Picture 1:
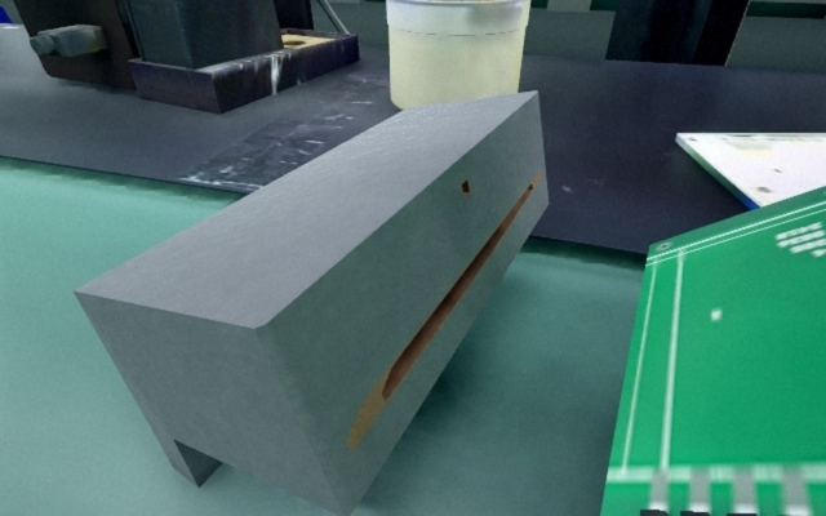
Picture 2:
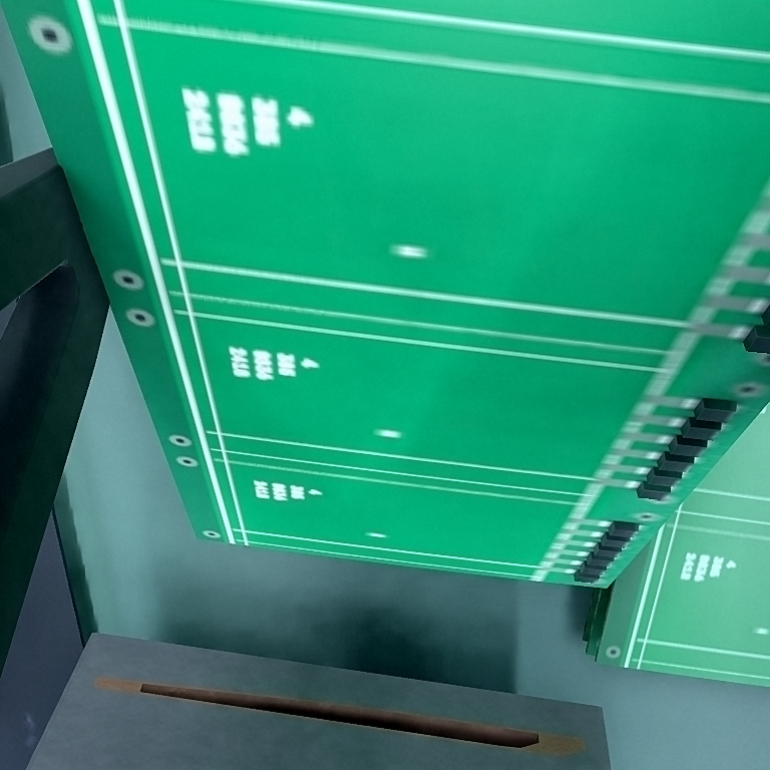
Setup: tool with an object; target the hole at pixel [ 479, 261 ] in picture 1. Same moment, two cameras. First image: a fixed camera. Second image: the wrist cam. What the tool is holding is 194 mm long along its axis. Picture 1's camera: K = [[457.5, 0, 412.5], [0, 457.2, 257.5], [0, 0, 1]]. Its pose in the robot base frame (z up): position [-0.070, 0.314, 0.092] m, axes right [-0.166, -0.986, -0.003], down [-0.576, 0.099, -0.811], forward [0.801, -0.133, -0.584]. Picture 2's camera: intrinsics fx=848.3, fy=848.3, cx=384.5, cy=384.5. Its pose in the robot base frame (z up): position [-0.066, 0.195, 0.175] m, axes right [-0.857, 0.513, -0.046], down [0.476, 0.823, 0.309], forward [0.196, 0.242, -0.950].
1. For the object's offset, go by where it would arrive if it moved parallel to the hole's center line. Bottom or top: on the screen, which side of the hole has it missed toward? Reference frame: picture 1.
bottom
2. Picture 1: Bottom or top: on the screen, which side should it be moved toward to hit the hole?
top
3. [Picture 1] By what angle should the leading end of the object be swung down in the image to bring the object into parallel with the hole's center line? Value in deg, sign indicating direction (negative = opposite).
-20
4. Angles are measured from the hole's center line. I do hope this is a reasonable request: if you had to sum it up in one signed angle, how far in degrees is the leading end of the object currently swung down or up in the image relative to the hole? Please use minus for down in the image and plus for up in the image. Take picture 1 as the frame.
-20°
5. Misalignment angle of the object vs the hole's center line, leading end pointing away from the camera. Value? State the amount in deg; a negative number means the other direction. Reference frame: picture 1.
15
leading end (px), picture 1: (631, 355)
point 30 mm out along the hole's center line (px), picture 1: (628, 271)
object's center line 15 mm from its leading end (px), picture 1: (723, 339)
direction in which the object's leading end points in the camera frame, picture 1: [-0.68, 0.31, 0.66]
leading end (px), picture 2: (401, 561)
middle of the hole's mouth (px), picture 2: (340, 713)
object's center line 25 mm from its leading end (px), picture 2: (411, 509)
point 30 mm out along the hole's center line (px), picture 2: (352, 611)
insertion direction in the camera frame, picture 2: [-0.11, 0.83, 0.55]
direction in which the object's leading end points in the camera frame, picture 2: [-0.05, 0.53, 0.85]
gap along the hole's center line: 31 mm
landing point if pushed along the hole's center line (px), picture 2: (384, 665)
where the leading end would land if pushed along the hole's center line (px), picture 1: (475, 331)
